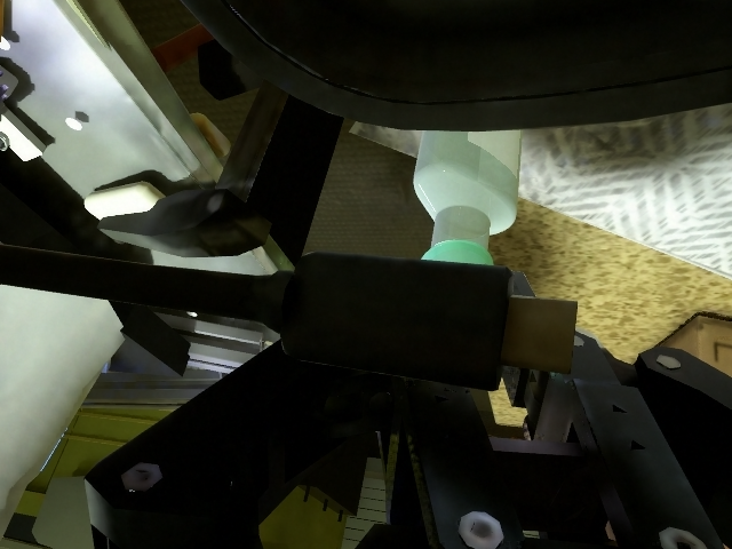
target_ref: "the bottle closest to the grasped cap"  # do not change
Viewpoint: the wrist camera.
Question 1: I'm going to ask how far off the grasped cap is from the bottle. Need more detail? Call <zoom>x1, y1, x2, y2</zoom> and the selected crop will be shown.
<zoom>390, 190, 510, 310</zoom>
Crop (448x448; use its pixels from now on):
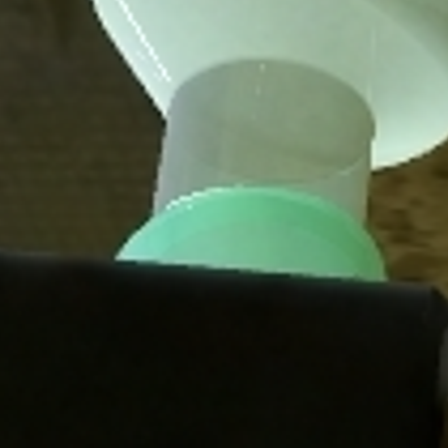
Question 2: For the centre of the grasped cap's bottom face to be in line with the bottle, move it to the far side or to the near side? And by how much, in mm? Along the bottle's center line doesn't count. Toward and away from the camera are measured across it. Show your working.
Leading end at (244, 290), bottle at (253, 248)
Gap along the axis ≈ 5.5 mm
Pushed straight on, it lands at (252, 234)
Its miss has a component of 13.9 px to the near side
Scale that way ≈ 6.64 px/mm
Offset = 13.9 / 6.64 = 2.1 mm
=> 2.1 mm to the far side
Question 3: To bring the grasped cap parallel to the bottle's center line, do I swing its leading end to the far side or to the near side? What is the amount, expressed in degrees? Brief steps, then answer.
If it were straight, the grasped cap would be seen about 58° from end-on
It's seen about 43° from end-on
Its tail end leans 58 - 43 = 15° to the near side, so its leading end points to the far side
=> 15° to the near side
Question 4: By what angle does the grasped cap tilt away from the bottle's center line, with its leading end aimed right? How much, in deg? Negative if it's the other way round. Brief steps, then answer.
Leading end at (244, 290)
10 mm back along its center line: (255, 377)
If it were straight, that would be at (230, 397)
The difference has a component of 21.9 px right
At about 12.92 px/mm, that's 21.9 / 12.92 = 1.7 mm
Its tail end leans asin(1.7 / 10) = 10° that way, so its leading end points left
=> -10
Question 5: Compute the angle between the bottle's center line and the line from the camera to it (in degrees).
57
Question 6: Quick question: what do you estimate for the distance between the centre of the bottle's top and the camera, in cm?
18.5 cm
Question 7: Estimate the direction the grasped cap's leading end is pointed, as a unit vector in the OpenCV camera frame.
[0.03, -0.69, 0.73]
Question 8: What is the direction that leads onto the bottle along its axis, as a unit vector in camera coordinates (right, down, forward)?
[0.19, -0.85, 0.50]
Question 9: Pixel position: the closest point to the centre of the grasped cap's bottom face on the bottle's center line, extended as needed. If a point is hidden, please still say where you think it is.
(246, 304)
